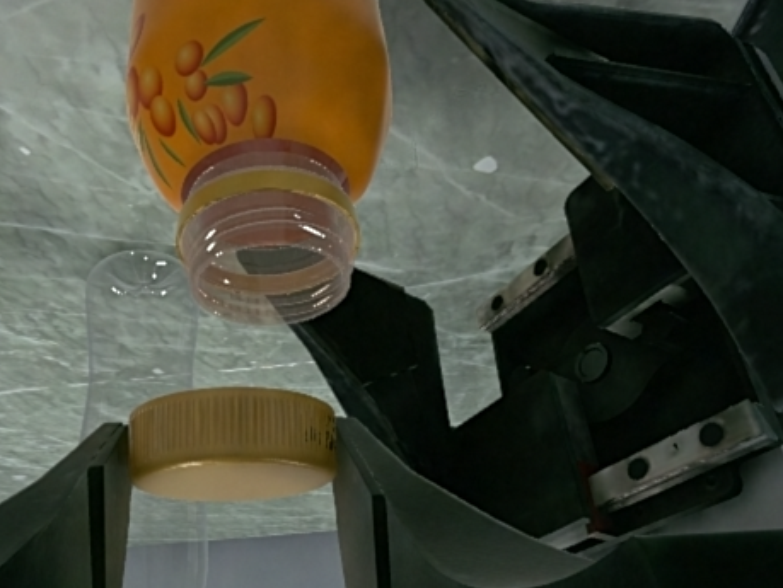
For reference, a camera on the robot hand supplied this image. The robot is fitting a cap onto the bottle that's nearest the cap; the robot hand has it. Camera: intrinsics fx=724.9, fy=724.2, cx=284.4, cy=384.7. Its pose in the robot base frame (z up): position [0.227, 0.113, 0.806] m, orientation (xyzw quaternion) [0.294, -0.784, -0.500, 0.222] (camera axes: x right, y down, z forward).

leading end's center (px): [233, 419]
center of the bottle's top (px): [270, 288]
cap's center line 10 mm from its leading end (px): [234, 469]
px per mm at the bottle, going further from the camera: 2.4
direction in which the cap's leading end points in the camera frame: [-0.04, -0.94, 0.33]
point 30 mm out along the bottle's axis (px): [277, 418]
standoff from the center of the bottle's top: 30 mm
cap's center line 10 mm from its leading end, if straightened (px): [234, 468]
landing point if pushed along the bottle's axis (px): [229, 290]
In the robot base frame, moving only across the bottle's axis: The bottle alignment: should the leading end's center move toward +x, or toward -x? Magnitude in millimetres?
6 mm -x
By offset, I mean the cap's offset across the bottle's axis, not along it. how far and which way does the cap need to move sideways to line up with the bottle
9 mm right
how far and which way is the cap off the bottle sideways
9 mm left
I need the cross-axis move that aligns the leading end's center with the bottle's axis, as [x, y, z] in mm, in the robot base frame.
[-6.4, -6.0, 0.0]
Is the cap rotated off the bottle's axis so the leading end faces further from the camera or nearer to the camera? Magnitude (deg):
5° nearer
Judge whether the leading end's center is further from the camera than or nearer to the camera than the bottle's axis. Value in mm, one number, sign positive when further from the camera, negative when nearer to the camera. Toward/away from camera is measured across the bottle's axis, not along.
0
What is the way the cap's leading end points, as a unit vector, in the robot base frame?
[0.05, -0.07, -1.00]
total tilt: 5°
